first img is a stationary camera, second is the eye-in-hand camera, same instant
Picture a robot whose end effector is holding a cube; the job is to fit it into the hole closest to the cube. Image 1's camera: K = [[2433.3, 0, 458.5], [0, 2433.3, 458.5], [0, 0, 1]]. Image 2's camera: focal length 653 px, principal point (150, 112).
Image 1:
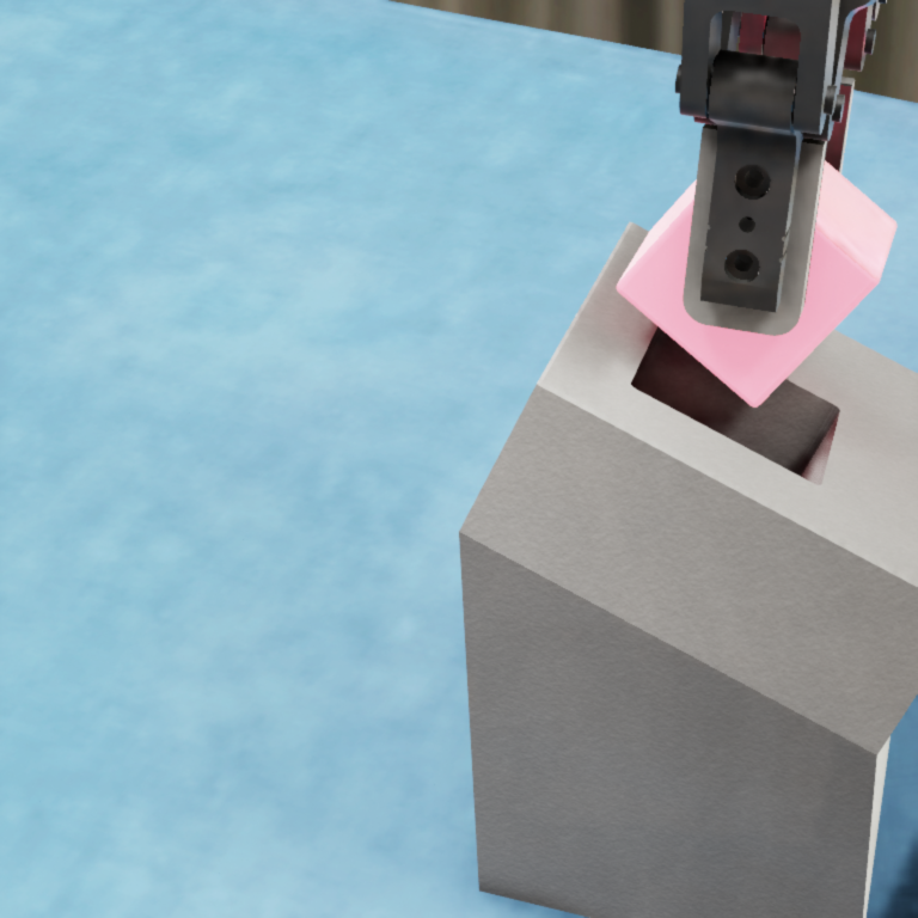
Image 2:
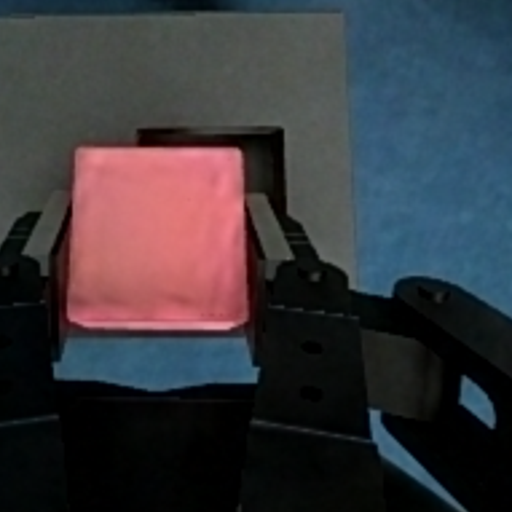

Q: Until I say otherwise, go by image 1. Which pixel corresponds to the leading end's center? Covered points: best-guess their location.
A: (699, 319)
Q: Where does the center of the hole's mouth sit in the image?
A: (739, 397)
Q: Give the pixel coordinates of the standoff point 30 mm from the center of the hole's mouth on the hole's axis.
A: (813, 268)
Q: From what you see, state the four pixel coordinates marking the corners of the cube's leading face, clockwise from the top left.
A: (647, 232), (780, 347), (754, 411), (612, 289)
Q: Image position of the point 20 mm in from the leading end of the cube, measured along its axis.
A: (765, 248)
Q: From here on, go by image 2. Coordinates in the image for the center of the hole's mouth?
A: (211, 201)
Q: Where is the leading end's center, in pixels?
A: (157, 255)
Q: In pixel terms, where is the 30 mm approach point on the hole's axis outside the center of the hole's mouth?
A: (220, 202)
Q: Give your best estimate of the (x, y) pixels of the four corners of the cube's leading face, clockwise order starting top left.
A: (90, 186), (225, 187), (229, 329), (84, 327)
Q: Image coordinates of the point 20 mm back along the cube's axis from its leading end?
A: (157, 242)
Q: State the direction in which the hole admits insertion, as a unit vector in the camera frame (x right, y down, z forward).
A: [0.03, 0.13, 0.99]
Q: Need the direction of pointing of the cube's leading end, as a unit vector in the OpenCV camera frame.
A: [0.01, 0.35, 0.94]
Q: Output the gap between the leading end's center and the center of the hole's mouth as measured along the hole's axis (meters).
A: 0.0048
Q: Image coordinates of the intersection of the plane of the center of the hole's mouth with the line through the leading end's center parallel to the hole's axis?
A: (158, 253)
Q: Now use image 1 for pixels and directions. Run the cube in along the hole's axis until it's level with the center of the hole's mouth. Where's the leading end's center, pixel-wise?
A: (688, 339)
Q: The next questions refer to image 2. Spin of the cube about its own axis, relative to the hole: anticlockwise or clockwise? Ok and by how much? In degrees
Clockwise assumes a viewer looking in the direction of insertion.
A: 1 degree clockwise
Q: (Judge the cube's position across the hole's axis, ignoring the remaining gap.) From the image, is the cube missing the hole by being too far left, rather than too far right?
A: Yes
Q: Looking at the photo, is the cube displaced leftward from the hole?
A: Yes
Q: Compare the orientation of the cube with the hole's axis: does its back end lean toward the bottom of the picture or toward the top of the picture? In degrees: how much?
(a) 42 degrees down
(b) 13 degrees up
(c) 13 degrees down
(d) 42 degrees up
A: b
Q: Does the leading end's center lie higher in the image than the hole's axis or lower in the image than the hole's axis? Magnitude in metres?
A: 0.0136 m lower
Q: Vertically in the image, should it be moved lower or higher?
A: Higher
